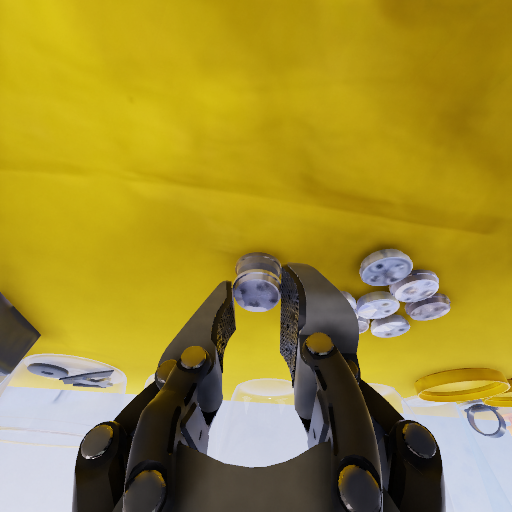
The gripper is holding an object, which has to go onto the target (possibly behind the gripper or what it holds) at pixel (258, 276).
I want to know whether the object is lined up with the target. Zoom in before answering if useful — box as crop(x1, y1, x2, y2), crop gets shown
crop(200, 230, 300, 330)
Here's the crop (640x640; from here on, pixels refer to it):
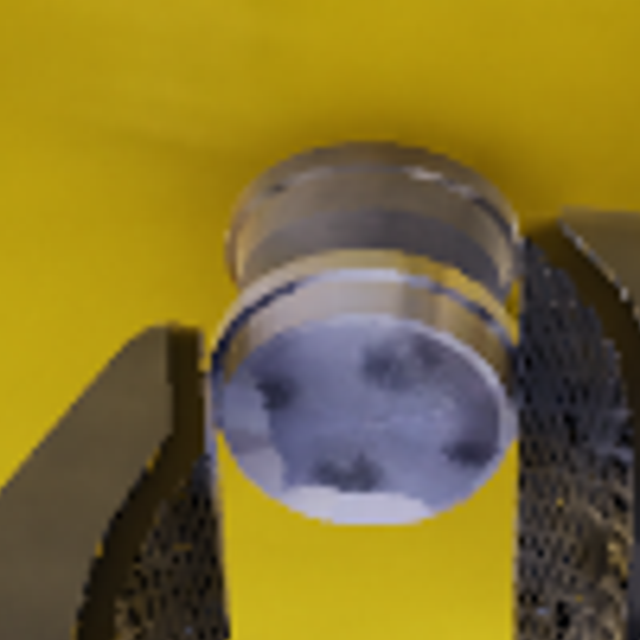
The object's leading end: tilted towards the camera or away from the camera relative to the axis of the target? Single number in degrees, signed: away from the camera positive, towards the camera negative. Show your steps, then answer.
If it were straight, the object would be seen about 55° from end-on
It's seen about 43° from end-on
Its rear end leans 55 - 43 = 12° towards the camera, so its leading end points away from the camera
Answer: 12
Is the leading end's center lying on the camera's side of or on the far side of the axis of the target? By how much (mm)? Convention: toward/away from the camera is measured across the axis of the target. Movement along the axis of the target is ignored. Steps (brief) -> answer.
Leading end at (368, 369), target at (371, 294)
Gap along the axis ≈ 9.0 mm
Pushed straight on, it lands at (370, 282)
Its miss has a component of 12.0 px towards the camera
Scale that way ≈ 7.17 px/mm
Offset = 12.0 / 7.17 = 1.7 mm
Answer: 1.7 mm to the camera's side
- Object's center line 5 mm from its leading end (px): (366, 411)
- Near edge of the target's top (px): (373, 206)
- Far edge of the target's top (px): (369, 372)
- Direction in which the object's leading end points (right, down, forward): [0.04, -0.58, 0.82]
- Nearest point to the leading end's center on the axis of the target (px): (369, 380)
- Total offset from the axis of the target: 1.7 mm
